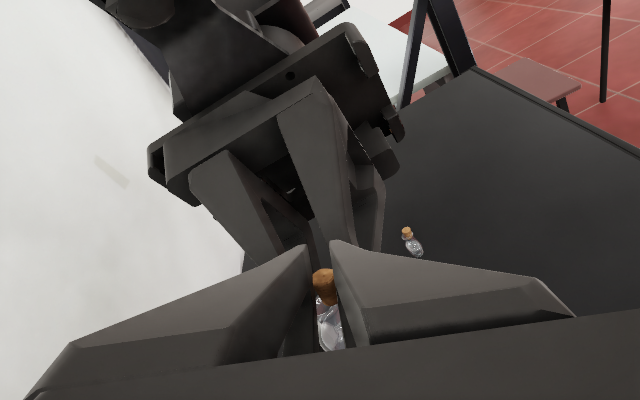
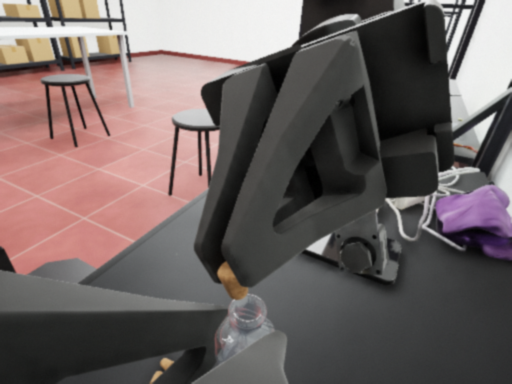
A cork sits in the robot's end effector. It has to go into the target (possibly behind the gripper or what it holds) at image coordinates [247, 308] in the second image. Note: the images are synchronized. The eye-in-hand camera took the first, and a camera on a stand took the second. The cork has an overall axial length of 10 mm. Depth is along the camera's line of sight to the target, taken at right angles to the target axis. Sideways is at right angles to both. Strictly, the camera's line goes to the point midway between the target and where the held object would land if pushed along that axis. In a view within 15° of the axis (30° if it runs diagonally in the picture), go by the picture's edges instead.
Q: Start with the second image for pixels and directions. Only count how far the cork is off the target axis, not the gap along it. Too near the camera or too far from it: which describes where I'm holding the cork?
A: Too far from it.

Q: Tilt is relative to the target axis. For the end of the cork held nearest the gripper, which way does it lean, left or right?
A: left

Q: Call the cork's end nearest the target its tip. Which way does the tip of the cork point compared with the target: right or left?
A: Right

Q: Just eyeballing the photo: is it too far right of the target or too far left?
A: It's too far left.
